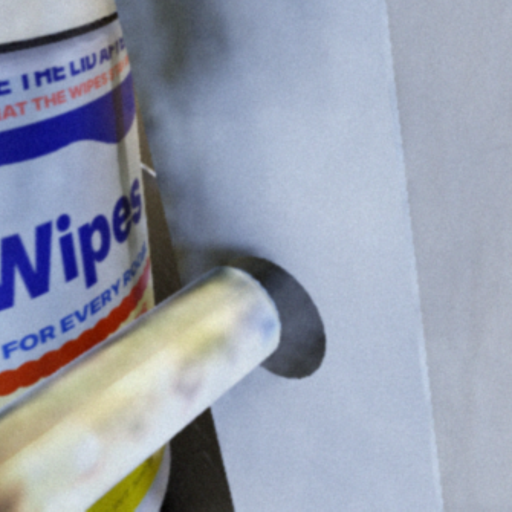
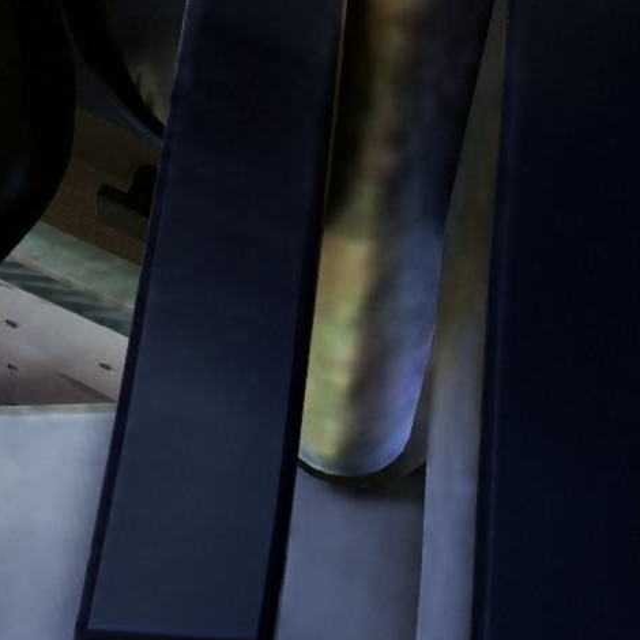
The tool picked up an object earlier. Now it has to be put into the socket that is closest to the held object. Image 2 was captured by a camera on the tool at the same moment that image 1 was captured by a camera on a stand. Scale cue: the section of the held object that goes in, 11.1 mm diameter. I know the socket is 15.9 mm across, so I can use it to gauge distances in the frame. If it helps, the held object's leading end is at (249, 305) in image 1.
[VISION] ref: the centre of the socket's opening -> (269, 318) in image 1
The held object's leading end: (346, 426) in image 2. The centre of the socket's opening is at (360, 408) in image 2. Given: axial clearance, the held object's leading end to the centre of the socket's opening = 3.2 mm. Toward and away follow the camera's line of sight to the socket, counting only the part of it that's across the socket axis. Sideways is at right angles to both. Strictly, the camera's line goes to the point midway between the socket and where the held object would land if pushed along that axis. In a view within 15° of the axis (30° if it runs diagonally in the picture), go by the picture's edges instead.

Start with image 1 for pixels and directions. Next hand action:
Swing the object's rear end 7° to the near side, pivoting on its leading end. Shift the object 3 mm toward the bottom of the picture and 3 mm to the far side. Then slide it straight in.
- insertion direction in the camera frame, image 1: [0.52, -0.32, 0.79]
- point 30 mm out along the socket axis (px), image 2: (347, 195)
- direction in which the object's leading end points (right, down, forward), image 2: [-0.16, 0.59, 0.79]
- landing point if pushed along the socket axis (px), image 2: (347, 443)
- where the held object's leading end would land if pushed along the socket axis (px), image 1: (267, 290)
